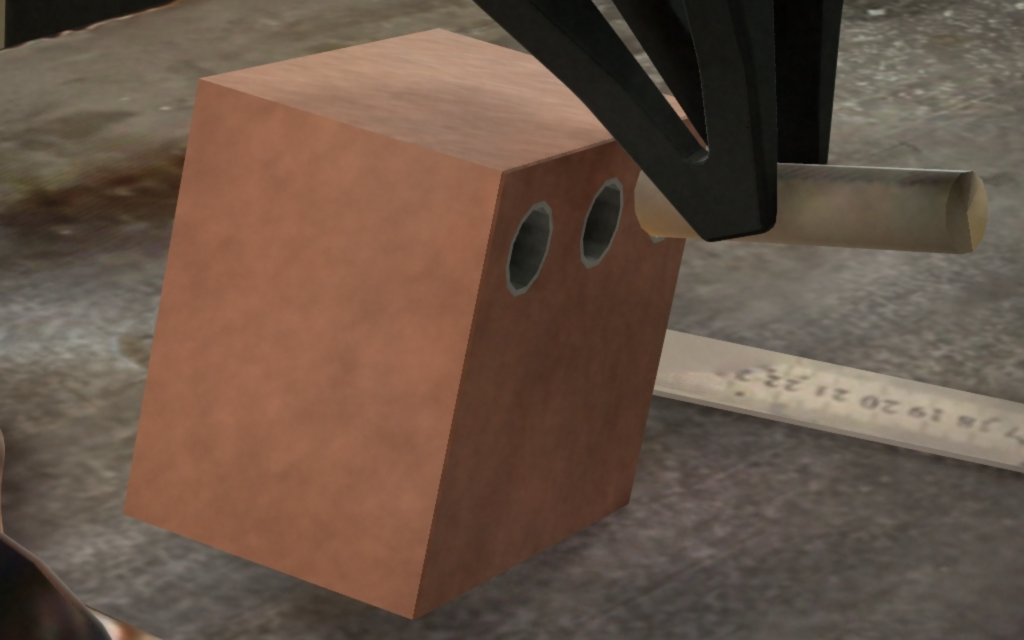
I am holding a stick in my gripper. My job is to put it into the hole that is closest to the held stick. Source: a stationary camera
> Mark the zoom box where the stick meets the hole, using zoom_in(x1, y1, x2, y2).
zoom_in(500, 0, 980, 480)
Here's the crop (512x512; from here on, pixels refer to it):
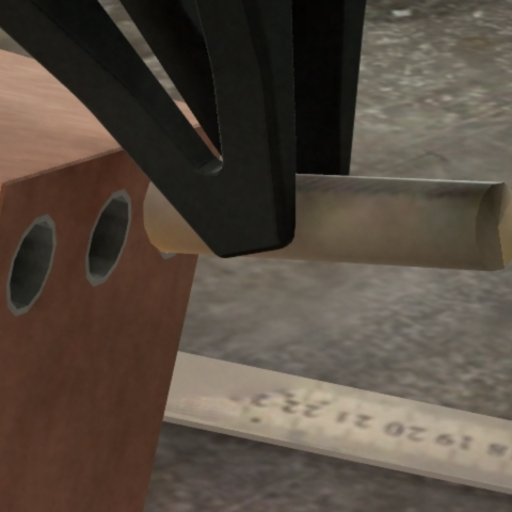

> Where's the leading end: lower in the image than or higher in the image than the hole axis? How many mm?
7 mm higher

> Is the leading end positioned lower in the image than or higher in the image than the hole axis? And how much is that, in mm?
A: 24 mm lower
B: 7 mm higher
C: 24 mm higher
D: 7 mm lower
B

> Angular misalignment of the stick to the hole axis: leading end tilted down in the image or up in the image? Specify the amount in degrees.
11° down

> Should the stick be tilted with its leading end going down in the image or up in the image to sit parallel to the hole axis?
up

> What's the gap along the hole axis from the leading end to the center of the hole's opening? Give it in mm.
10 mm

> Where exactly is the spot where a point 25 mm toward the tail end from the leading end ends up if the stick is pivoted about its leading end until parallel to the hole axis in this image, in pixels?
(307, 252)

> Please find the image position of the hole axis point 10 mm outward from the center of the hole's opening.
(163, 254)

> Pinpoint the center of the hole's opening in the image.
(108, 237)

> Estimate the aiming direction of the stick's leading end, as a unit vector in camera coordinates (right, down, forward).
[-0.79, -0.06, 0.61]

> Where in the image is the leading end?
(167, 209)

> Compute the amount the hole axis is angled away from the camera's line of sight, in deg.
69

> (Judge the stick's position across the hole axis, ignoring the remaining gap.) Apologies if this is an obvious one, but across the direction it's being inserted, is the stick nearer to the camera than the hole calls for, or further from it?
nearer

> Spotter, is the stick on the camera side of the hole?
Yes

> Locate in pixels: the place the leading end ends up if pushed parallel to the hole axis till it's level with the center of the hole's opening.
(113, 193)

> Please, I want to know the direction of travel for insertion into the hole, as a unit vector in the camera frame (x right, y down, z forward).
[-0.88, -0.29, 0.37]

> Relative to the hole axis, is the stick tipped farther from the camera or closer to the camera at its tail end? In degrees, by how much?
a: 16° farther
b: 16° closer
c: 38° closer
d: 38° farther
b

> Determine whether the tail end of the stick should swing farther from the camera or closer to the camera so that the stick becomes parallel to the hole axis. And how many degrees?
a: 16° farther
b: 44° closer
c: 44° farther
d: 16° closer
a

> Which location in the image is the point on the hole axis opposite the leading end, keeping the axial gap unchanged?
(162, 253)

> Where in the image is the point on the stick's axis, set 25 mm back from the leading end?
(296, 216)
